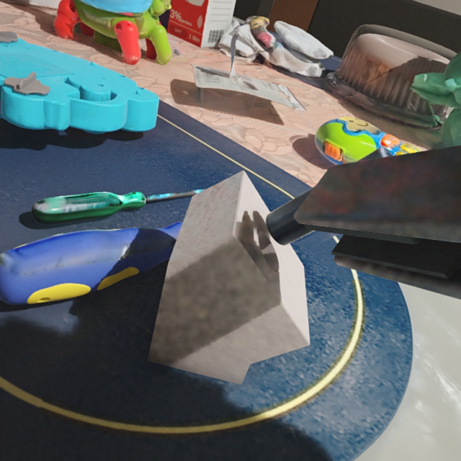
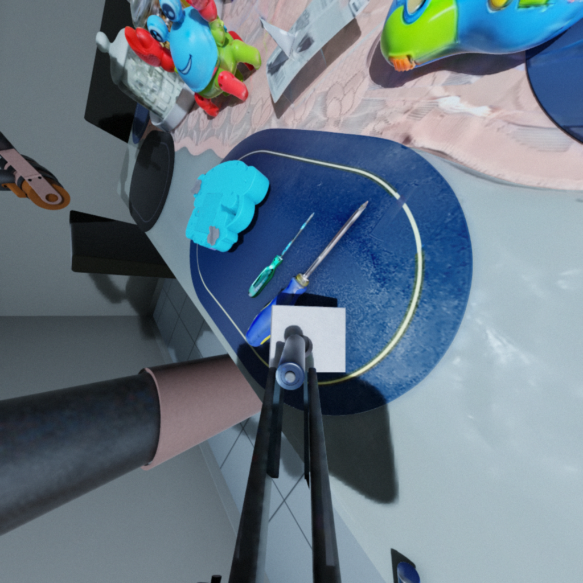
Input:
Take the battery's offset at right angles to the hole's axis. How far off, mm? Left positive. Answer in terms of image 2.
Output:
6 mm

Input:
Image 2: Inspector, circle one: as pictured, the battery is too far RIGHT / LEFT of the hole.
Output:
Left

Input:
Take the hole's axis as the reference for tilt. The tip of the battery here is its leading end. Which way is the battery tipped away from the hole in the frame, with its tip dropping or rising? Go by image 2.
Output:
rising

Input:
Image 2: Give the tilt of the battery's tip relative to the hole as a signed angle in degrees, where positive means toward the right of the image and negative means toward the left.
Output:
+11°

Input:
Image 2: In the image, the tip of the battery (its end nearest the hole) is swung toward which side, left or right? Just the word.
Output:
right

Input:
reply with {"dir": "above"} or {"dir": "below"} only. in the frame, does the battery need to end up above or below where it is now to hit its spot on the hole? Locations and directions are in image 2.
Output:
{"dir": "below"}

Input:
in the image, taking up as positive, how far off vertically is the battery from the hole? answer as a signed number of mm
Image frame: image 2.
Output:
+3 mm
